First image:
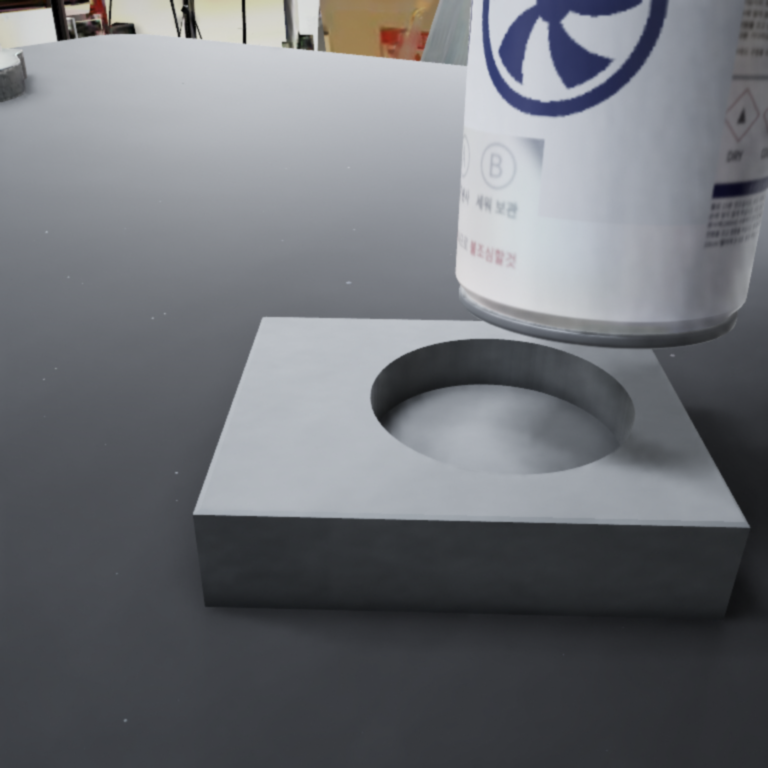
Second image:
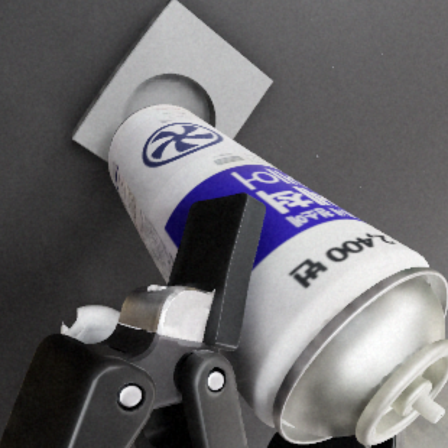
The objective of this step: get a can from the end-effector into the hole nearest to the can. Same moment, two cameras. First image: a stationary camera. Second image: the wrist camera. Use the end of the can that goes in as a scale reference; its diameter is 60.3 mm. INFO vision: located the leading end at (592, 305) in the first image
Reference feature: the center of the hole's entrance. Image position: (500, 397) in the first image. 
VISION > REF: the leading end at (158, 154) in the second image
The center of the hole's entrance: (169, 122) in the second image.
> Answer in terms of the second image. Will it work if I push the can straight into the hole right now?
No. Tilt the can's rear end 6° left and 5° up in the image, pivoting on its leading end. Shift the can 13 mm right and 13 mm up in the image. Then slide it straight in.
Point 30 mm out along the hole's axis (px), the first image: (511, 278)
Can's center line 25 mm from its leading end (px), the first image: (606, 189)
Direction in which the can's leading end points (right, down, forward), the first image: [-0.02, 0.93, 0.37]
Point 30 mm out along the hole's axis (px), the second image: (181, 132)
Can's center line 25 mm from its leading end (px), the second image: (172, 170)
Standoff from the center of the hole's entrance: 25 mm
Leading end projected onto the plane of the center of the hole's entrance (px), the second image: (151, 144)
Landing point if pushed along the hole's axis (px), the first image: (578, 403)
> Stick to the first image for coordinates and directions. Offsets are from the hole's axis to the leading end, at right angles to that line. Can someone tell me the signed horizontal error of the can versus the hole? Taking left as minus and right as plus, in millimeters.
+18 mm
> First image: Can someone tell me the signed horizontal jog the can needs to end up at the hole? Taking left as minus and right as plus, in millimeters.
-18 mm
